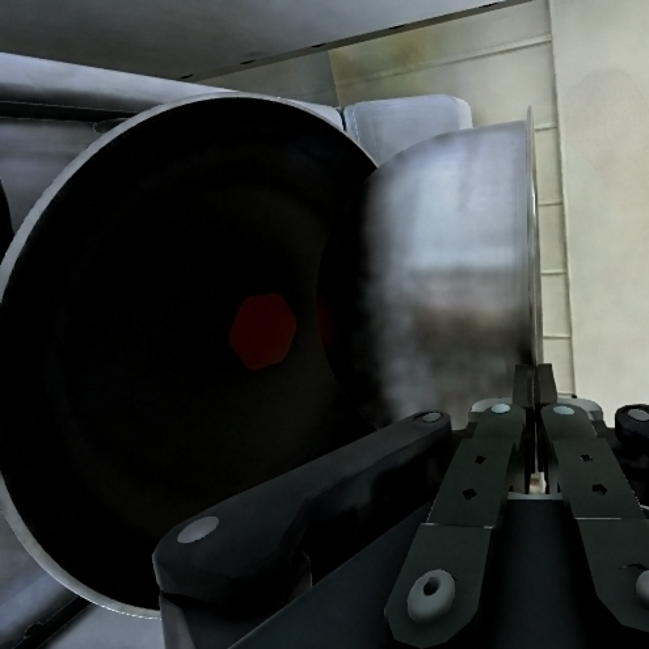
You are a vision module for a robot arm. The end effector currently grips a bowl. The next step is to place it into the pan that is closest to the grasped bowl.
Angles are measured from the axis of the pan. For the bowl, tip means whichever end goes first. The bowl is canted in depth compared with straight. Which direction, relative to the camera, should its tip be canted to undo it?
Away from the camera
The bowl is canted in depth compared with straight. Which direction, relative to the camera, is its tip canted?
Toward the camera
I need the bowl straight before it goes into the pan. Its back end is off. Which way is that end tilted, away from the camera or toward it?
Away from the camera.
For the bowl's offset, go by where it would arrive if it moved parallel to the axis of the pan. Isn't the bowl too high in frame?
Yes
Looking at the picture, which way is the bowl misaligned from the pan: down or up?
Up
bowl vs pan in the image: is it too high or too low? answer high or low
high
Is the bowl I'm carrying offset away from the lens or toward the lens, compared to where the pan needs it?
It's offset away from the lens.
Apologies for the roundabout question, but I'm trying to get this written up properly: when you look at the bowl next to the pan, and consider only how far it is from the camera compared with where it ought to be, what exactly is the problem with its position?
It's too far from the camera
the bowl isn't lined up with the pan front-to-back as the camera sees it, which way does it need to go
forward, toward the camera
